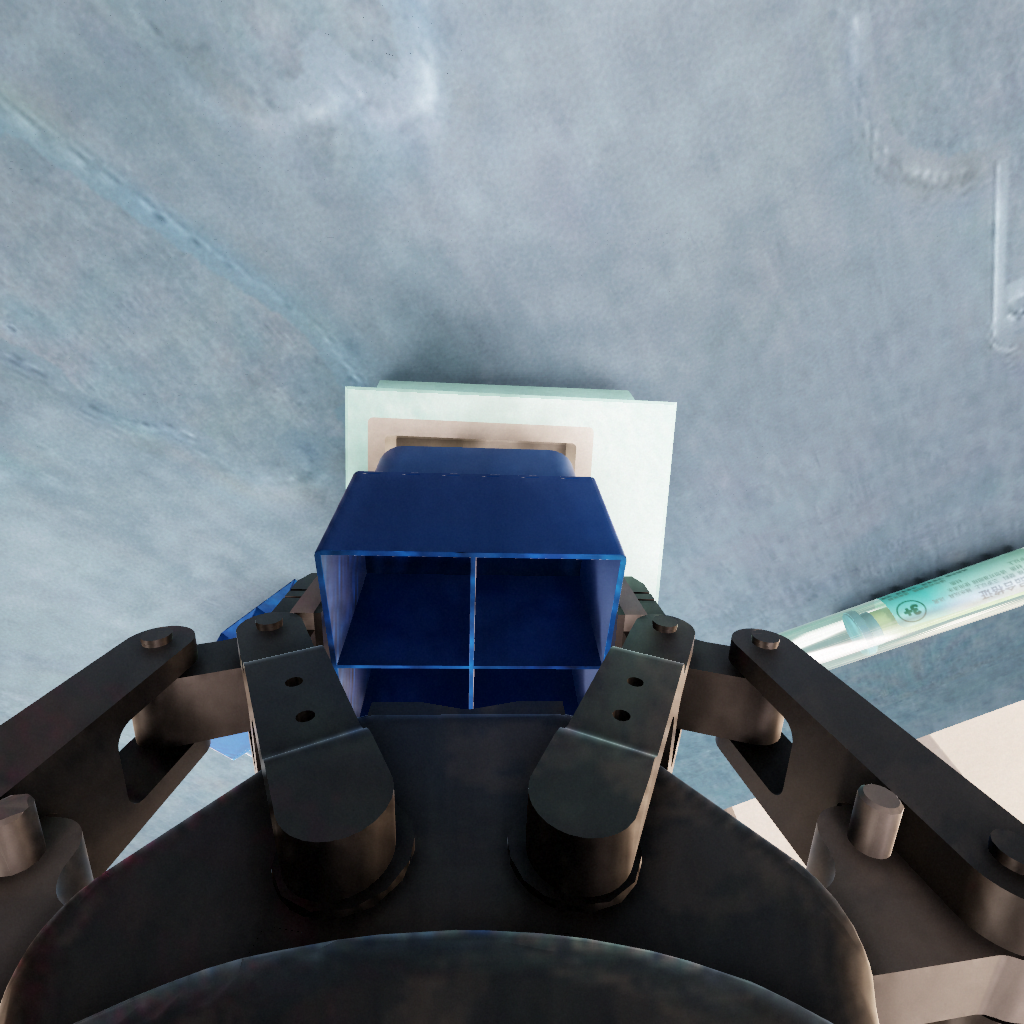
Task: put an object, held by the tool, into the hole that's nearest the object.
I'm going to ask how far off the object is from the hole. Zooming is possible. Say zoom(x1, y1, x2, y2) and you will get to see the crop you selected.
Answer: zoom(260, 210, 740, 690)
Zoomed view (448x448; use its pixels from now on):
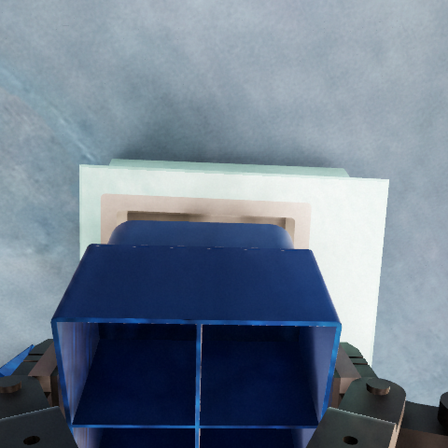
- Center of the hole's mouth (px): (203, 301)
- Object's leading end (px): (201, 301)
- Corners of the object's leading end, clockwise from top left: (108, 218), (295, 224), (278, 369), (119, 368)
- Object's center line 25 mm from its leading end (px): (199, 343)
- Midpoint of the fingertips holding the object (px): (199, 355)
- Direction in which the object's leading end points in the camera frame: [-0.04, -0.49, 0.87]
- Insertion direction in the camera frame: [-0.05, -0.17, 0.98]

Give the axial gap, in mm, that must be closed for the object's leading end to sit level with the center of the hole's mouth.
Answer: Unclear from nearly end-on: probably 6 to 26 mm. A side view would settle it.
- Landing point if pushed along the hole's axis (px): (202, 293)
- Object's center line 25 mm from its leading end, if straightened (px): (199, 318)

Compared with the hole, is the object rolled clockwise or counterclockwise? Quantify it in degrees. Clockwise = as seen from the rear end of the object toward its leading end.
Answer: Counterclockwise, 0.8°

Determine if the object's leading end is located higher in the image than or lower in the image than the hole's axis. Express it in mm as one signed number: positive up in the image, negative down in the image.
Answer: 3.2

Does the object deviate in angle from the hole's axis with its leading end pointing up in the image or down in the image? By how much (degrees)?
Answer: Up, 19.5°

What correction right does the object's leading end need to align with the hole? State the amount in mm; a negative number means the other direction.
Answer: 0.6

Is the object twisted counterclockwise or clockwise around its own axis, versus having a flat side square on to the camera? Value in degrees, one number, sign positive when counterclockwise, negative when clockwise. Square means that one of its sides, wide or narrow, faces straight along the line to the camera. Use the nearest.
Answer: 0.7
